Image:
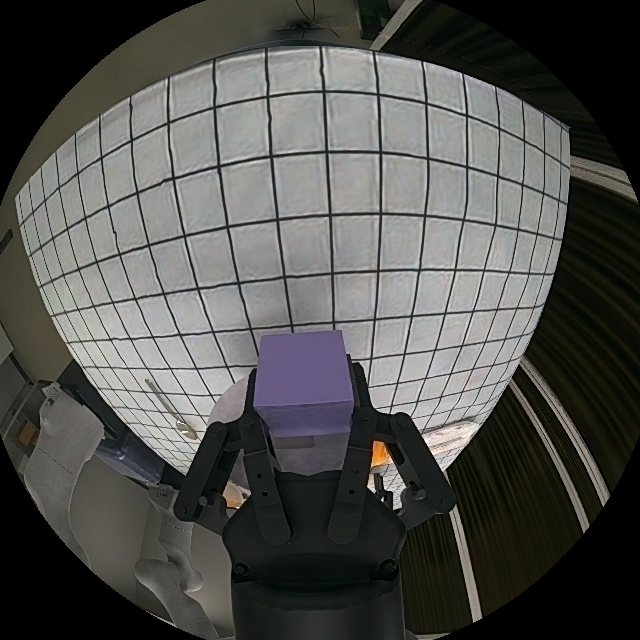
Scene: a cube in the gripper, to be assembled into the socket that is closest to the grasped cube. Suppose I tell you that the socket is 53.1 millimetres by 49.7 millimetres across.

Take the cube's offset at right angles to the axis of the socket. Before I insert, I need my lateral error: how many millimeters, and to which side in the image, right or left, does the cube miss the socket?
26.1 mm, right
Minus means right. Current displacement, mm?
-26.1 mm
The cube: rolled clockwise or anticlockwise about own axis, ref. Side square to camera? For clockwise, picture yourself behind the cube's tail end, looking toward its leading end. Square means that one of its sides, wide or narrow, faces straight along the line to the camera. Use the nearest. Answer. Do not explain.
clockwise
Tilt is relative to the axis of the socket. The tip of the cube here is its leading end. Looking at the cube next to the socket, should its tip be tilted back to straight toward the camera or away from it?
Its tip should be tilted back toward the camera.
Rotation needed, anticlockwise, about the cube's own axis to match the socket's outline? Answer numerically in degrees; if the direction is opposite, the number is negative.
0
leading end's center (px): (310, 404)
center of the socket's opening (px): (277, 419)
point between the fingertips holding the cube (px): (306, 371)
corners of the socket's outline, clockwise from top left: (248, 395), (311, 392), (314, 447), (238, 448)
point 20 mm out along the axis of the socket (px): (271, 404)
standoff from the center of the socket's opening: 13.2 mm
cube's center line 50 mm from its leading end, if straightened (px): (302, 351)
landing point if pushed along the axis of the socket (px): (312, 414)
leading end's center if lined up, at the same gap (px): (273, 409)
